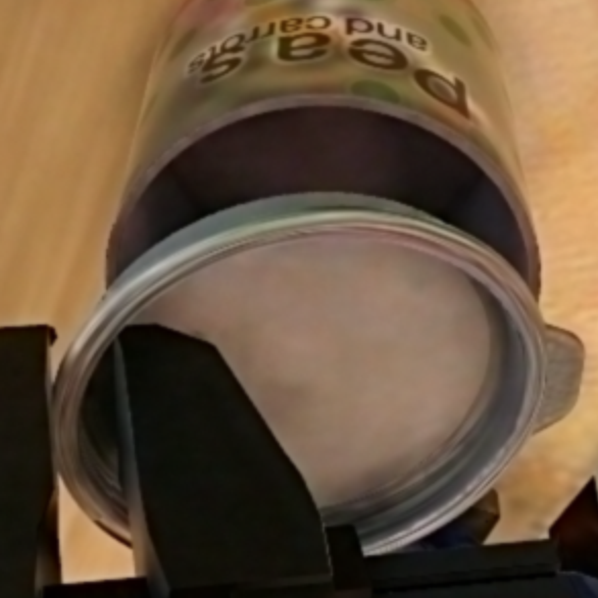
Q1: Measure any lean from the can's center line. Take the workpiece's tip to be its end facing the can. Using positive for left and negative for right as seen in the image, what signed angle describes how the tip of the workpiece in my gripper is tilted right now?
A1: 12°
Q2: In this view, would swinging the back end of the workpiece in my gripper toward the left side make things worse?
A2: No
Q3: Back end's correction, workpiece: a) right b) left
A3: b
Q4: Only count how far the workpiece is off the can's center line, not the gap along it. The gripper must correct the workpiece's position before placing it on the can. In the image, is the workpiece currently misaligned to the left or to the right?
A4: To the left
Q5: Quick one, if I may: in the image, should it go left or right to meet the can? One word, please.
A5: right
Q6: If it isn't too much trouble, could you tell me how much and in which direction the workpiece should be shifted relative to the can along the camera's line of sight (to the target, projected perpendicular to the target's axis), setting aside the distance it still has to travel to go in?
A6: 1.8 mm away from the camera
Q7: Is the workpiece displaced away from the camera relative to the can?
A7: No
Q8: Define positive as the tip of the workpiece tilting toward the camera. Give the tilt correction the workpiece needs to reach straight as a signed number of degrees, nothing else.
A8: -6
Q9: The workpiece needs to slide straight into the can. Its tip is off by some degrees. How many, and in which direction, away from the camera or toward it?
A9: 6 degrees, toward the camera.
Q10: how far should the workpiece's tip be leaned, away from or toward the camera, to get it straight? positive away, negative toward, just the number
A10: +6°
